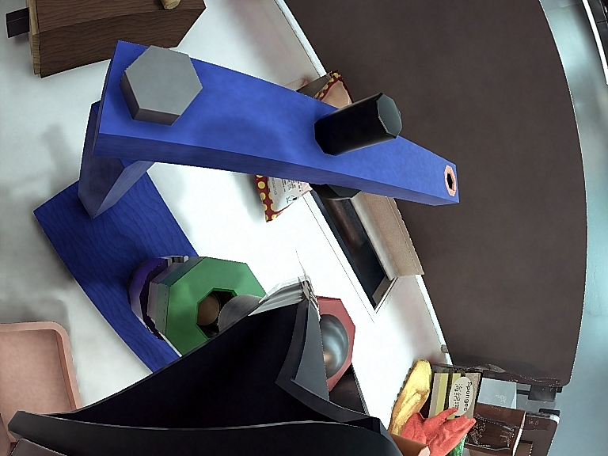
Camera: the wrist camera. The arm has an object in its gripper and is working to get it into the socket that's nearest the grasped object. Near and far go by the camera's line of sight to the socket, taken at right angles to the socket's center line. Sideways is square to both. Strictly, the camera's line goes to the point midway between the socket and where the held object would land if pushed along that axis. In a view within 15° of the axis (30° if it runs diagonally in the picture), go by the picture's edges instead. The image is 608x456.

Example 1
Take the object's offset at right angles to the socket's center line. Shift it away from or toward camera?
Away
